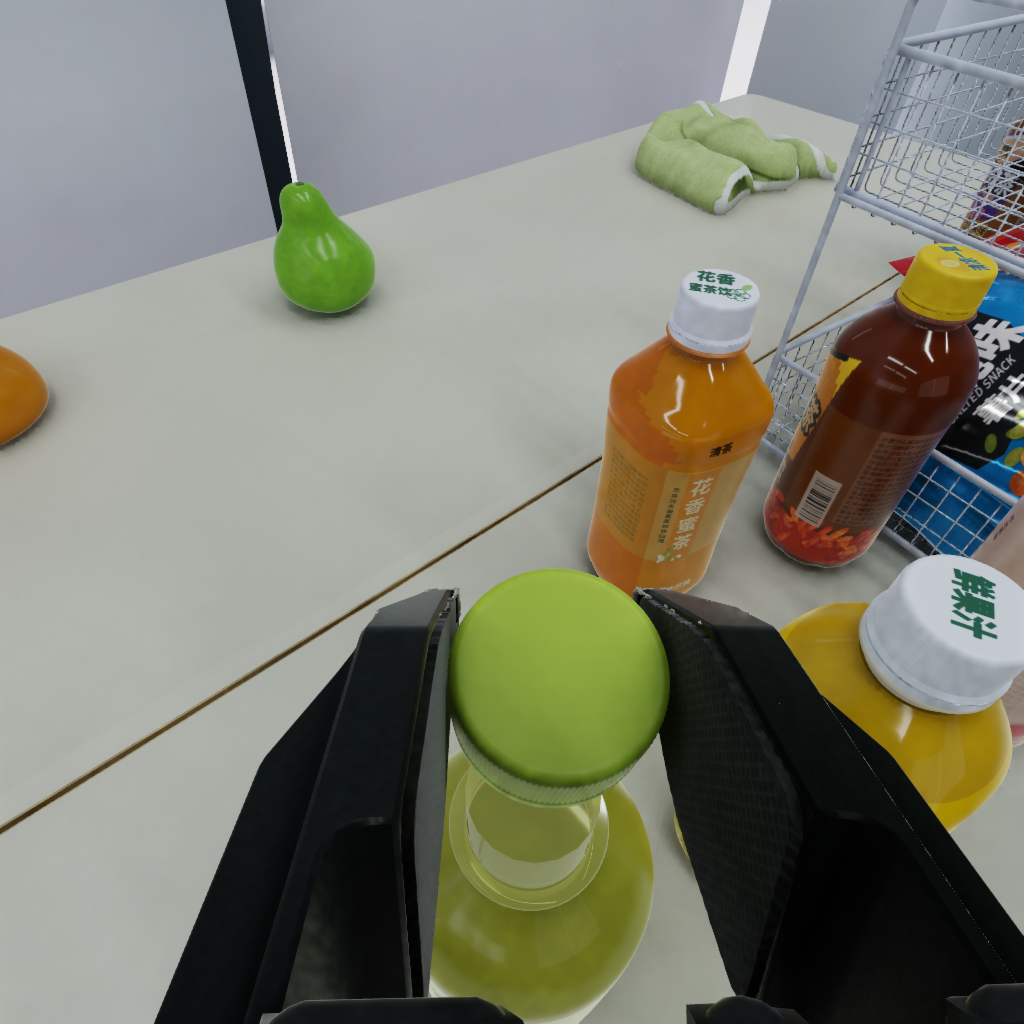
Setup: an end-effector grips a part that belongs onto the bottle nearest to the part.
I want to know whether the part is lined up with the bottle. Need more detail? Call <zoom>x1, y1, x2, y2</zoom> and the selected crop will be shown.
<zoom>360, 550, 810, 1000</zoom>
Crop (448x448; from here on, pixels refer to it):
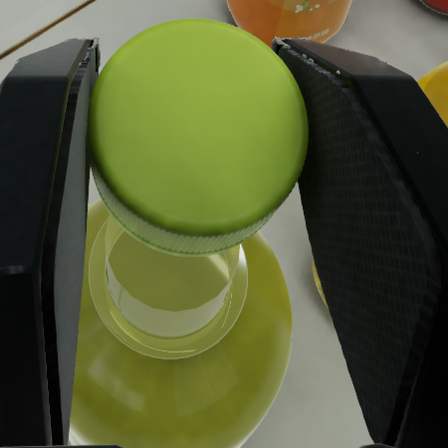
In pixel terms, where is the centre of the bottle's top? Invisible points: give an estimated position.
(172, 237)
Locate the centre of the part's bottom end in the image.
(188, 152)
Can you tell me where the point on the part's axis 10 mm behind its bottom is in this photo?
(193, 133)
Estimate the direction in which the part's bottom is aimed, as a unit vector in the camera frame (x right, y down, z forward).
[-0.03, 0.51, 0.86]
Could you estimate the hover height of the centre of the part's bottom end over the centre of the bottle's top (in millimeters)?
26.8
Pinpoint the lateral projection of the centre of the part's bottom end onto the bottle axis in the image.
(181, 171)
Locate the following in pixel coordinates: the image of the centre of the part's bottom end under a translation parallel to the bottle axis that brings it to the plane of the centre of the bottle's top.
(178, 220)
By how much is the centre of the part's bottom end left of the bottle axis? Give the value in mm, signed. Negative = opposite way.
-0.6
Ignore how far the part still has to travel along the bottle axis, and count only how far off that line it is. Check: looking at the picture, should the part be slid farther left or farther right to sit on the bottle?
Farther left
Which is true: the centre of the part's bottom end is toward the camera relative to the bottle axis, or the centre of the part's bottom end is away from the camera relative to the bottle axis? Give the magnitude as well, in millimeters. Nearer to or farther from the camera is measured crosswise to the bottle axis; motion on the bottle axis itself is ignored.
3.2 mm away
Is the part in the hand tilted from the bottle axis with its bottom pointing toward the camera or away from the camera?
away
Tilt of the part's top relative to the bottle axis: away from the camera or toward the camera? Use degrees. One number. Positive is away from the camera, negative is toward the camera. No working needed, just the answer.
-11
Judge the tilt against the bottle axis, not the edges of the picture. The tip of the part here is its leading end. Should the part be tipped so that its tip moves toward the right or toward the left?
Its tip should move toward the right.
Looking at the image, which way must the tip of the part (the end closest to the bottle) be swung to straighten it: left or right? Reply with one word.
right
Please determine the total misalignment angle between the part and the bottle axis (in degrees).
12
